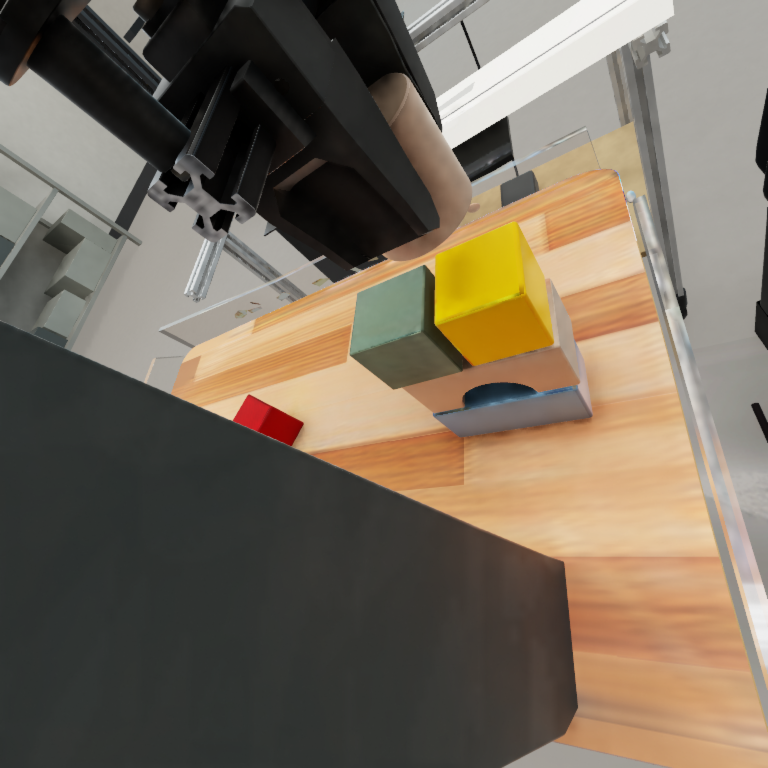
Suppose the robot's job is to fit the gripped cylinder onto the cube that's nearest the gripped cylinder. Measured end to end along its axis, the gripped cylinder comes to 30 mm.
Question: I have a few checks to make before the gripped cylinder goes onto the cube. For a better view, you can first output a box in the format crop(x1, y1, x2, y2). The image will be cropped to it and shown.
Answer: crop(290, 130, 550, 390)
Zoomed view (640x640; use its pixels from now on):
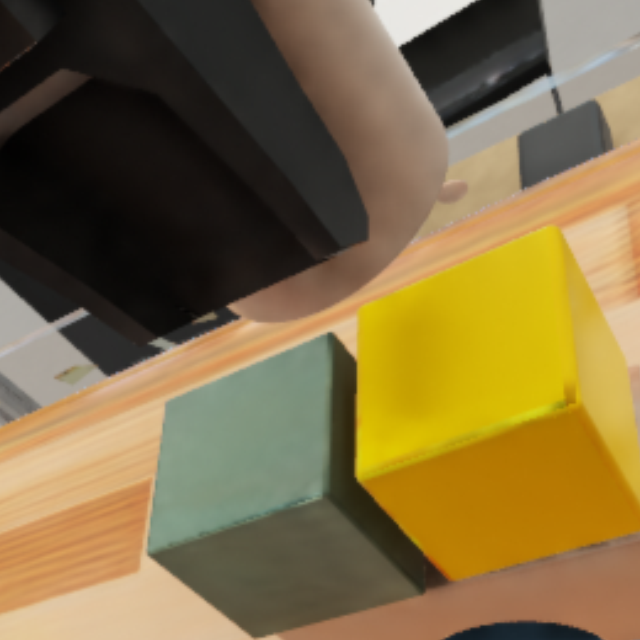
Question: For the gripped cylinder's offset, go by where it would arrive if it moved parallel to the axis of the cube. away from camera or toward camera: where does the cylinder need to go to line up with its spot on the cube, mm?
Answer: toward camera, 1.6 mm
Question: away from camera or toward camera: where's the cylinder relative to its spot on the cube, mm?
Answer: away from camera, 1.6 mm
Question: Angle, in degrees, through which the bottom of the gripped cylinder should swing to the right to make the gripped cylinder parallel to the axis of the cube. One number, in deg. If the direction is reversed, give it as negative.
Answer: -1
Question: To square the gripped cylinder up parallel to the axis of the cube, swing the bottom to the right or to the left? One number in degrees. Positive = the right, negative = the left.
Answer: -1
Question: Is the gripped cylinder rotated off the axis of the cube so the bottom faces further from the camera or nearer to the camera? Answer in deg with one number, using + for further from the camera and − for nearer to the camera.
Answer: 0
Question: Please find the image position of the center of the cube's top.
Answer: (453, 348)
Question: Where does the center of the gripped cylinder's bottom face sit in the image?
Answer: (329, 215)
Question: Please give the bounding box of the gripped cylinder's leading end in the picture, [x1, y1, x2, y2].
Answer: [221, 106, 452, 327]
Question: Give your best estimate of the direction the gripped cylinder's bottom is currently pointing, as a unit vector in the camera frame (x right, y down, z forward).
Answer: [0.58, 0.42, 0.70]
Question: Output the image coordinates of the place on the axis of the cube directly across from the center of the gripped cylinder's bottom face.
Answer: (354, 205)
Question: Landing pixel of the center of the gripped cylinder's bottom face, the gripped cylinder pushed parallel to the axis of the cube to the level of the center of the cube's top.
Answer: (429, 355)
